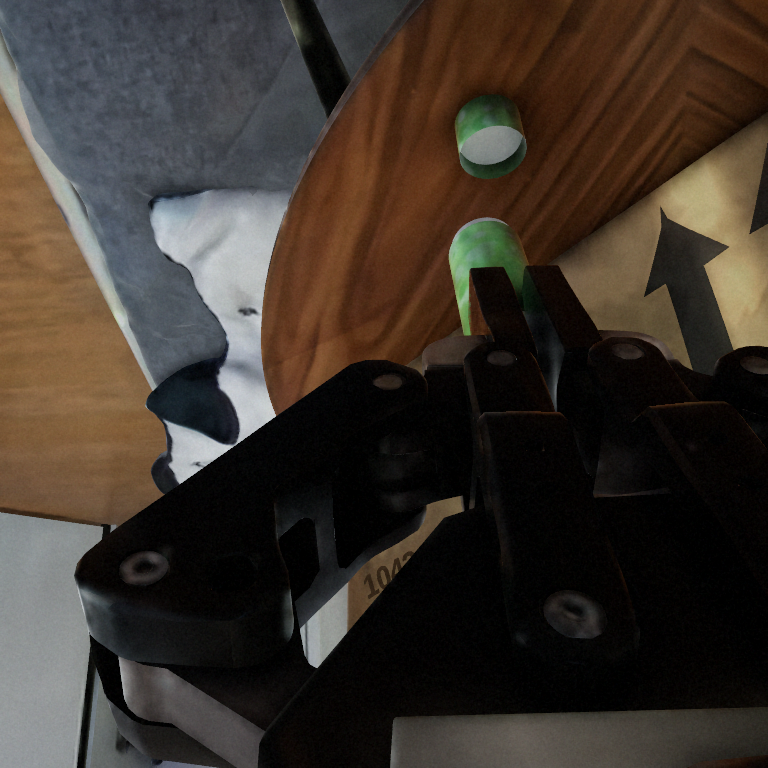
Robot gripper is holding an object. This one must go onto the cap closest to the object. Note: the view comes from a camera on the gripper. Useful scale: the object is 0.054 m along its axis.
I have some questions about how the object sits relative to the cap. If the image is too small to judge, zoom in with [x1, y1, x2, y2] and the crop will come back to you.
[320, 90, 550, 320]
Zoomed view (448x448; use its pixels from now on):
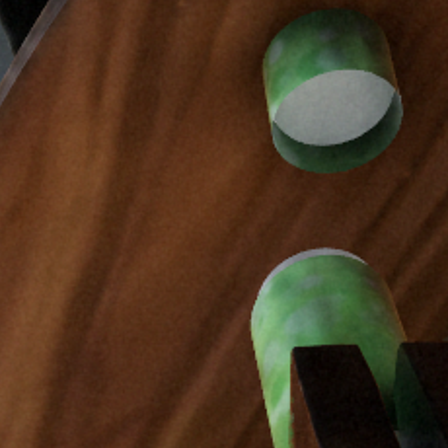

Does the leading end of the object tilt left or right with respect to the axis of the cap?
left

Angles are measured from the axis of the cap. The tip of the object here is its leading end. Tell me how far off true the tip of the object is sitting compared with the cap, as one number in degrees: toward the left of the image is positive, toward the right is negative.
4°

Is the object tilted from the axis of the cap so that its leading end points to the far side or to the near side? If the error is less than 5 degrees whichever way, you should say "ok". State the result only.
far side

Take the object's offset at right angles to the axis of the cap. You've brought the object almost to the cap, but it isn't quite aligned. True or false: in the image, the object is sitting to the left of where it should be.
True

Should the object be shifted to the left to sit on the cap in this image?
No

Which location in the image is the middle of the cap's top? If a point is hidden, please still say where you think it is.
(332,100)

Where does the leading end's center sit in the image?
(317,301)

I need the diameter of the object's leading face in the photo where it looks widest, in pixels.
128 px

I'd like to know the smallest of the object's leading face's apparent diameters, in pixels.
109 px

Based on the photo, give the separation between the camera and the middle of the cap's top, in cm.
23.2 cm

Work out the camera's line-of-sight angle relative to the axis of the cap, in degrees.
42 degrees

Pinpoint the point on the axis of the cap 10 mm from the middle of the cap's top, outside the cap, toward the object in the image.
(342,150)

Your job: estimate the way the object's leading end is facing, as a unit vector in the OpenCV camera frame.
[-0.05, -0.63, 0.78]

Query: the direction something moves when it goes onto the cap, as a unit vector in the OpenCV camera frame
[-0.06, -0.84, 0.54]

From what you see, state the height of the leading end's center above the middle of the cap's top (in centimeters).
3.61 cm

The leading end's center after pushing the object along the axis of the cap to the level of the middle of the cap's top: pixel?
(285,109)
